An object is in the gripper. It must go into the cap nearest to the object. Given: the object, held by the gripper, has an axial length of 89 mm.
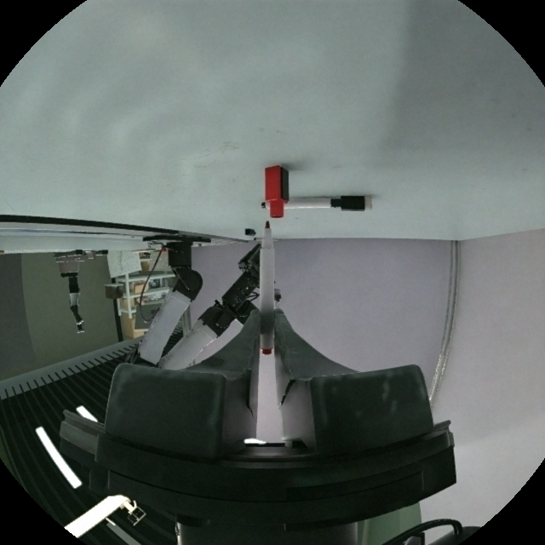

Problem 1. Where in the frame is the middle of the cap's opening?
(276, 217)
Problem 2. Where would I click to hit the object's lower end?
(267, 220)
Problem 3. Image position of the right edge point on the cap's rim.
(282, 217)
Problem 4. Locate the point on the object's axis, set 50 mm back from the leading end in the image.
(267, 298)
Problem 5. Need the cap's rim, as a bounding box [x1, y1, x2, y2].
[271, 215, 282, 218]
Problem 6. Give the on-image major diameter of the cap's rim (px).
11 px
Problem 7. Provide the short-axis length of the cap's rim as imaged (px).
2 px
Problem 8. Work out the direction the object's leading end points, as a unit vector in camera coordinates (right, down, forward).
[0.01, -1.00, -0.07]
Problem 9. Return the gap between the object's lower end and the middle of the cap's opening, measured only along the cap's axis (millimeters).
2.5 mm
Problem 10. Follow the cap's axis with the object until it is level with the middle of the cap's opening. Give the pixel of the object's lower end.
(267, 217)
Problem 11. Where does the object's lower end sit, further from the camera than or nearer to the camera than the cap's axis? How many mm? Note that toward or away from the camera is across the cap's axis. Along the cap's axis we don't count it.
Can't tell exactly from this view: somewhere between 5.0 mm nearer and 10.0 mm further. A closer look or another angle would help.
